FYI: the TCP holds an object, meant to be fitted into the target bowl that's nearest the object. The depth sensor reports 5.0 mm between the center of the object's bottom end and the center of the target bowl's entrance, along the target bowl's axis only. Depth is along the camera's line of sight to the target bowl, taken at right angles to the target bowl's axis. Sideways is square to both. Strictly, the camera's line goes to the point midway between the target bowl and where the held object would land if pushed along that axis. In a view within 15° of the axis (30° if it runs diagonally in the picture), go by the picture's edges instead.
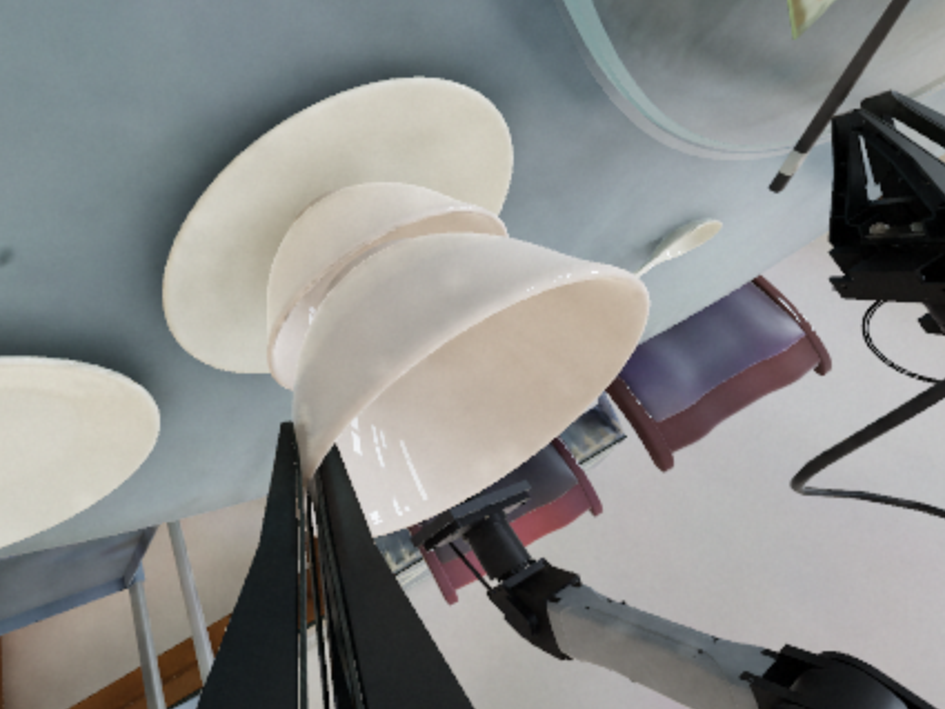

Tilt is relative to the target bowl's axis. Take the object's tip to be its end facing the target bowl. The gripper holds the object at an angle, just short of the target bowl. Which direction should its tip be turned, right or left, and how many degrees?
Right, 2 degrees
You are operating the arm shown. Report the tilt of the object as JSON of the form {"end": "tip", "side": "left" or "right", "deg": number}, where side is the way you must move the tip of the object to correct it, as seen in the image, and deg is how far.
{"end": "tip", "side": "right", "deg": 2}
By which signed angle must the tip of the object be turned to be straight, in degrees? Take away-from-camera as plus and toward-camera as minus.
-6°
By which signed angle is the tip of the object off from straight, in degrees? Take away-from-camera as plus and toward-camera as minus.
+6°
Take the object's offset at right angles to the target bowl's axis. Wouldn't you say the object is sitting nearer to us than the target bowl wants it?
Yes
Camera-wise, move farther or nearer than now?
Farther
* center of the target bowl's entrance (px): (393, 313)
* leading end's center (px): (379, 294)
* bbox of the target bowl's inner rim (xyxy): [275, 213, 502, 391]
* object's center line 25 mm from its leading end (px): (419, 346)
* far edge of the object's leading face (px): (401, 324)
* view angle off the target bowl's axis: 64 degrees
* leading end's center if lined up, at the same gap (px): (400, 323)
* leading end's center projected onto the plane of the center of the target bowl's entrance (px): (372, 284)
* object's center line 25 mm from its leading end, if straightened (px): (419, 351)
